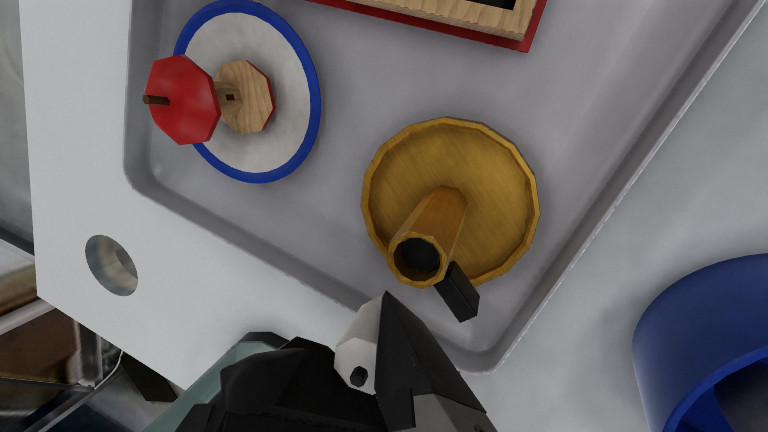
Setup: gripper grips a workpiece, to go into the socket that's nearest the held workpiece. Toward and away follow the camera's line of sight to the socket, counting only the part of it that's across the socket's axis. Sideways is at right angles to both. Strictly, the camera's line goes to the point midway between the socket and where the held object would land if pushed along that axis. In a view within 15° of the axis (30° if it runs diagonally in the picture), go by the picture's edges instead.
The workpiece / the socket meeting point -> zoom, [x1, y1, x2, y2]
[290, 190, 510, 410]
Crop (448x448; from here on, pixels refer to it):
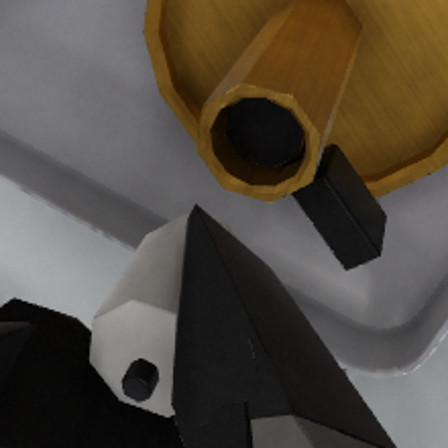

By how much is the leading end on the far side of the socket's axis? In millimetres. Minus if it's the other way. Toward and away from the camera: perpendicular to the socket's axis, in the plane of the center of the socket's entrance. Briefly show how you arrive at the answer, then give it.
Leading end at [201, 257], socket at [256, 144]
Gap along the axis ≈ 33.8 mm
Pushed straight in, it lands at [255, 155]
Its miss has a component of 9.7 px farther from the camera
Scale that way ≈ 4.64 px/mm
Offset = 9.7 / 4.64 = 2.1 mm
Final answer: 2.1

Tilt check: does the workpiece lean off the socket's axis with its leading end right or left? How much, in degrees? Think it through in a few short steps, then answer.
Leading end at [201, 257]
20 mm back along its center line: [155, 349]
If it were straight, that would be at [153, 348]
The difference has a component of 2.4 px right
At about 8.16 px/mm, that's 2.4 / 8.16 = 0.3 mm
Its back end leans asin(0.3 / 20) = 1° that way, so its leading end points left
Final answer: left, 1°

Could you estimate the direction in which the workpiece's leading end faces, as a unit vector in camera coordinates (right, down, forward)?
[0.29, -0.32, 0.90]

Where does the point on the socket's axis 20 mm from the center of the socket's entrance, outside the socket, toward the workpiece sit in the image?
[227, 198]
